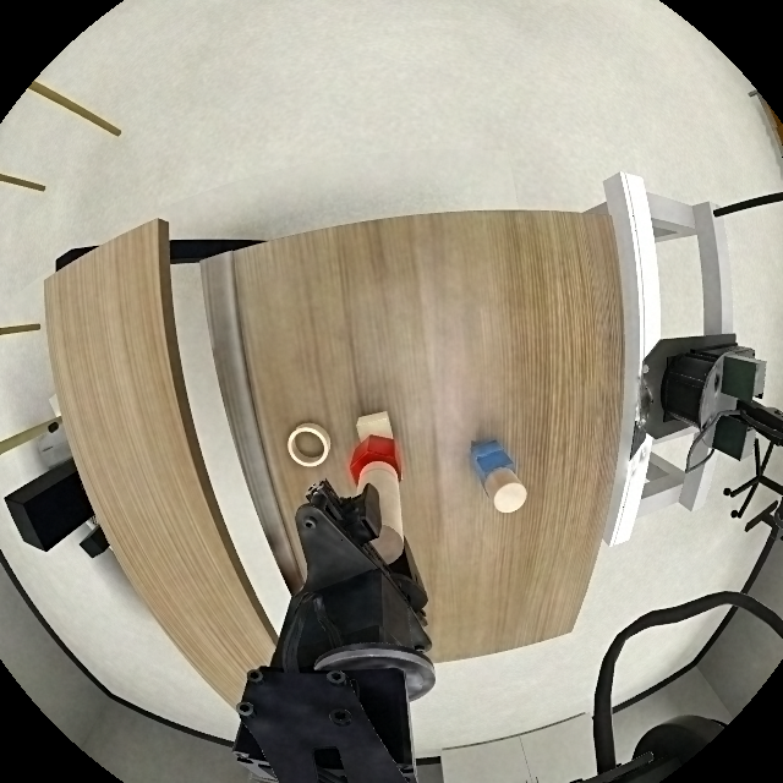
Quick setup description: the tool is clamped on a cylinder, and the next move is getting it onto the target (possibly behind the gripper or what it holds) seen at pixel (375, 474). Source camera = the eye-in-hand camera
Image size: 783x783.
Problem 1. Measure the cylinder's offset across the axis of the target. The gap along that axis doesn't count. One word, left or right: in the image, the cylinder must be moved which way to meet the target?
left
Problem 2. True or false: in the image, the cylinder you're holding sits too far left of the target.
False
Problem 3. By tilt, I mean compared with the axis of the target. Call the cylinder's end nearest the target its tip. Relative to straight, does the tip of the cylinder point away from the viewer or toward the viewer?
away
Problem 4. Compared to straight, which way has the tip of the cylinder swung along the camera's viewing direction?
Away from the camera
